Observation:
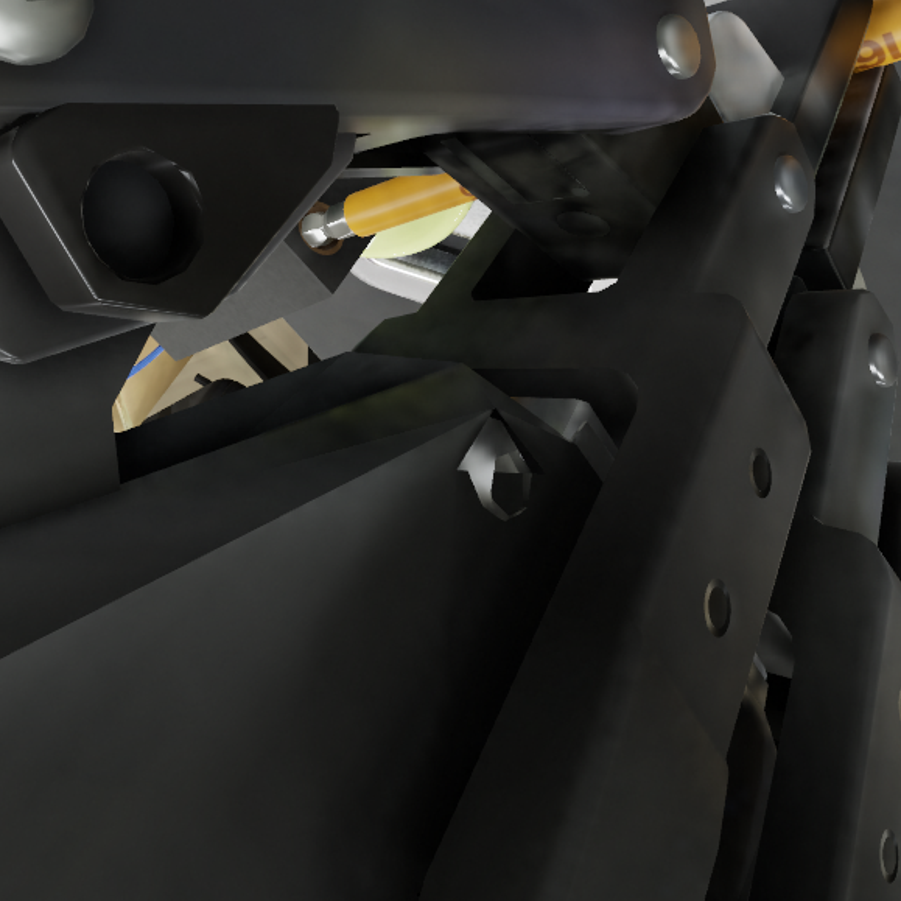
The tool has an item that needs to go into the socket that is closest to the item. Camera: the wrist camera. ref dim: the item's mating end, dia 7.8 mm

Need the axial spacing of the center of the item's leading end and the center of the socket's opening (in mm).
0.9
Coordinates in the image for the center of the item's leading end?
(309, 232)
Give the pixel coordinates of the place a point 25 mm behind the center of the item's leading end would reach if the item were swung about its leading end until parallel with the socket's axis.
(398, 186)
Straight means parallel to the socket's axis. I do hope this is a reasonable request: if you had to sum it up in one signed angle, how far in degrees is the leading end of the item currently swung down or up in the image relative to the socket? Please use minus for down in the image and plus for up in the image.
+5.9°
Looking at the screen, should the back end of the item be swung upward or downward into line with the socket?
upward
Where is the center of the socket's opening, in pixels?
(321, 228)
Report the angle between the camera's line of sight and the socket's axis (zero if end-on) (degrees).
40.9
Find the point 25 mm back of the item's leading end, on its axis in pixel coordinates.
(418, 193)
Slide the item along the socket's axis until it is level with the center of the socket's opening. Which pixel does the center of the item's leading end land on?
(306, 234)
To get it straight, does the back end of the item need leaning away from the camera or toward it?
Toward the camera
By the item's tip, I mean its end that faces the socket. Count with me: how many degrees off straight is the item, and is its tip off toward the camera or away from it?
8.9 degrees, toward the camera.
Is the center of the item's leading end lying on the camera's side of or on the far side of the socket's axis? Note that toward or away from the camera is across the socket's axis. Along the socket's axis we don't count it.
Camera's side
